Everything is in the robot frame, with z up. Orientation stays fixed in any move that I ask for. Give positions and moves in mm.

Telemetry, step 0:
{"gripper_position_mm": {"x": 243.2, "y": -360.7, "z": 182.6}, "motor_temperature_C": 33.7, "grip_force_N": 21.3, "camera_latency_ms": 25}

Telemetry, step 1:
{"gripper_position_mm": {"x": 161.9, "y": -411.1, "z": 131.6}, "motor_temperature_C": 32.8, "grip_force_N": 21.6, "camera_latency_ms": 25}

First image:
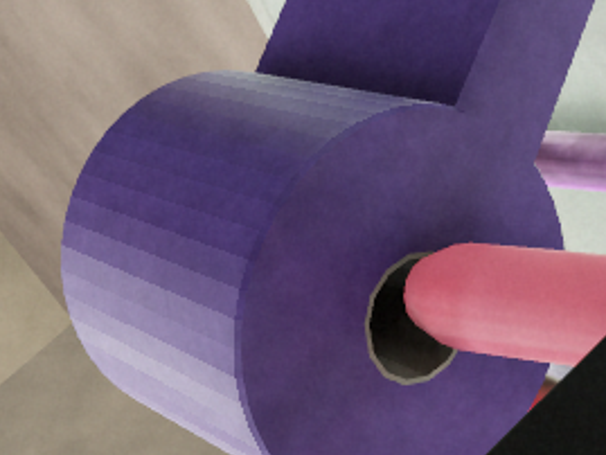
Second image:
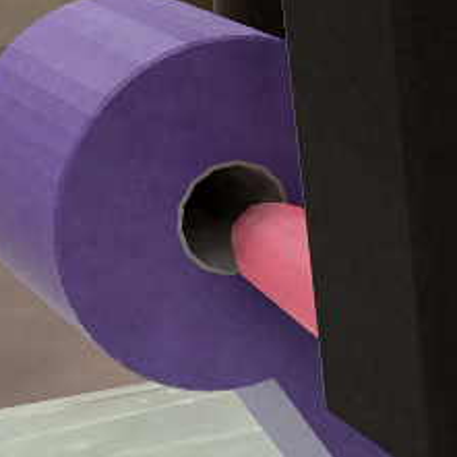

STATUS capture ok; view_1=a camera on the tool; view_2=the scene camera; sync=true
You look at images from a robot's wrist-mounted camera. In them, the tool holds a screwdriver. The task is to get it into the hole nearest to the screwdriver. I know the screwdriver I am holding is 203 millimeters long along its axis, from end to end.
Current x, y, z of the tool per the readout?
{"x": 161.9, "y": -411.1, "z": 131.6}
